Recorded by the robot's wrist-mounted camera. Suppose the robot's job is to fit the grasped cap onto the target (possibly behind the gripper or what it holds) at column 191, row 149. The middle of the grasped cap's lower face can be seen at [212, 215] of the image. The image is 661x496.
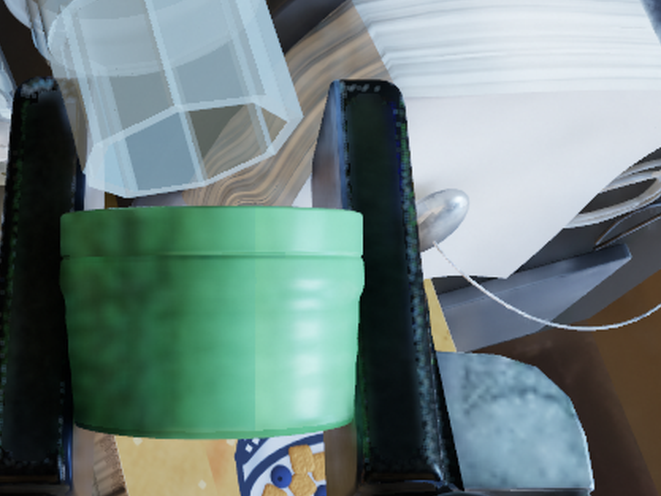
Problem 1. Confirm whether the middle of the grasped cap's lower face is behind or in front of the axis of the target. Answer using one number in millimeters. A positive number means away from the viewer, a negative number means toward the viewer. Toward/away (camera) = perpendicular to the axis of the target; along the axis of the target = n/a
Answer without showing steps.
-1
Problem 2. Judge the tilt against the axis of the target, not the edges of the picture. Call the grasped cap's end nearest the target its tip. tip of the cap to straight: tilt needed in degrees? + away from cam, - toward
+14°
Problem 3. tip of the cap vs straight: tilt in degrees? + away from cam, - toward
-14°
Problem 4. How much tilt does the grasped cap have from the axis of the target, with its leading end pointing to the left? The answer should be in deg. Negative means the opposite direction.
-16
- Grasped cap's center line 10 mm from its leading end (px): [212, 332]
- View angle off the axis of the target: 69°
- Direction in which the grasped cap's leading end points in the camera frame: [-0.01, -0.99, 0.13]
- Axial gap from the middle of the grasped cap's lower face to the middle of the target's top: 7 mm
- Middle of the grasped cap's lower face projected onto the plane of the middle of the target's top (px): [192, 147]
